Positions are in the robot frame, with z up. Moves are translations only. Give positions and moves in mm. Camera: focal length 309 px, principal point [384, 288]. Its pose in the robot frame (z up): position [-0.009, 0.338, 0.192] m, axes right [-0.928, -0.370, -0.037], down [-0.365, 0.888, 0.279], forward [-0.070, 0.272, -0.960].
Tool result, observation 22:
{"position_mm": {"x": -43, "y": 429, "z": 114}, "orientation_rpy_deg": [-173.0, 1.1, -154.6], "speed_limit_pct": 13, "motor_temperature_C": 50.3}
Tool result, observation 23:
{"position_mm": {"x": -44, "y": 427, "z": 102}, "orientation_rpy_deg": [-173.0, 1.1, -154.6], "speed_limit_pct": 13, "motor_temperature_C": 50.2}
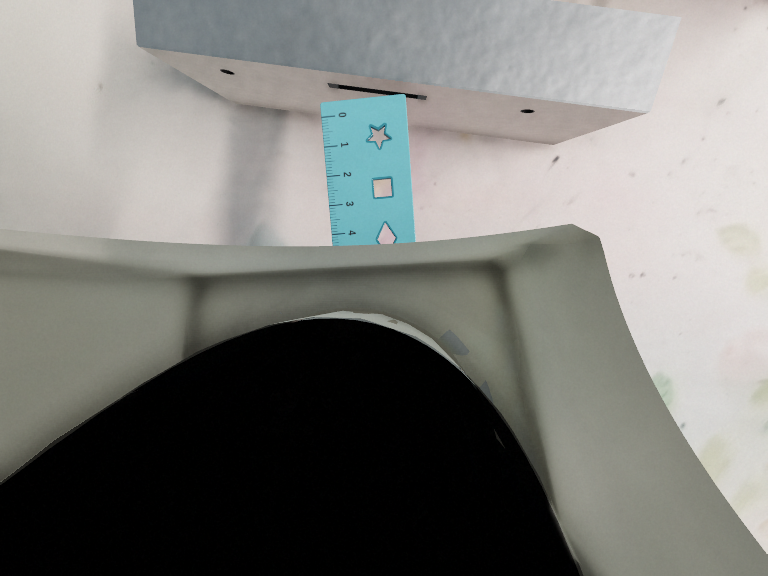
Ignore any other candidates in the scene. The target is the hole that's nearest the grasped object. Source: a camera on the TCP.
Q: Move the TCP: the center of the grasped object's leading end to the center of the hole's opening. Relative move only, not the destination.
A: {"x": -1, "y": -9, "z": -20}

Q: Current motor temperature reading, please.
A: 50.2 C
